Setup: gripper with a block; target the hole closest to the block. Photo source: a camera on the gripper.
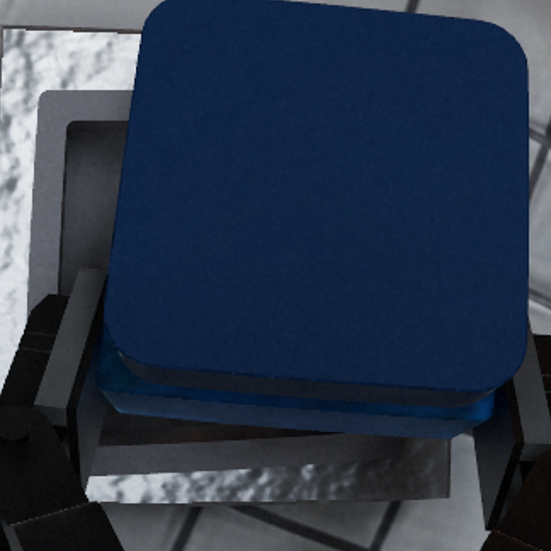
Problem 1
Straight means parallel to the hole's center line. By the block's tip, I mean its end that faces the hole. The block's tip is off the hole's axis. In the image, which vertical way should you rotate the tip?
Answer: Up
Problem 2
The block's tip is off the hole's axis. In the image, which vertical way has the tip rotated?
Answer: Down
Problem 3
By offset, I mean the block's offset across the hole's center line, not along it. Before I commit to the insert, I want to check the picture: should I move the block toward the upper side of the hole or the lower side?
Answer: Move it toward the lower side in the picture.
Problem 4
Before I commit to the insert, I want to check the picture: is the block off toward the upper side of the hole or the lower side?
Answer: It's off toward the upper side in the picture.
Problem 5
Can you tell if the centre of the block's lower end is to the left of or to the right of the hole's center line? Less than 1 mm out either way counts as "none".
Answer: right
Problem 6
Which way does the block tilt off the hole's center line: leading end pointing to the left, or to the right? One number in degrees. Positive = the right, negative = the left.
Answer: 7.2
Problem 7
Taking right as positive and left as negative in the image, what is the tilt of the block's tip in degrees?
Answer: 7.2°
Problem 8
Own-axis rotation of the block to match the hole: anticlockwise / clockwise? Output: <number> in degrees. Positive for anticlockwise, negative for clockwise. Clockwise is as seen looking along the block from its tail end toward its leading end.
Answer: 8.0
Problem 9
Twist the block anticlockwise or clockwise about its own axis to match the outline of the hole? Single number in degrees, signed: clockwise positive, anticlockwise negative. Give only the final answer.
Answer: -8.0
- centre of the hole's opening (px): [217, 282]
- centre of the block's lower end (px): [306, 266]
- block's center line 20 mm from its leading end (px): [313, 237]
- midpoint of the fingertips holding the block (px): [298, 326]
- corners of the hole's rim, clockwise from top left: [60, 111], [376, 123], [372, 444], [54, 445]
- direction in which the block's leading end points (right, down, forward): [-0.06, 0.34, 0.94]
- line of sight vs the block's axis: 15.4 degrees
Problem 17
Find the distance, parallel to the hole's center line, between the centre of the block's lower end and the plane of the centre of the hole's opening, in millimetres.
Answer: Can't tell exactly from nearly end-on: about 16 to 40 mm. A look from the side would settle it.
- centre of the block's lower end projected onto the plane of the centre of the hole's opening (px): [287, 265]
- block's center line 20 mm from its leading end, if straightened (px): [328, 266]
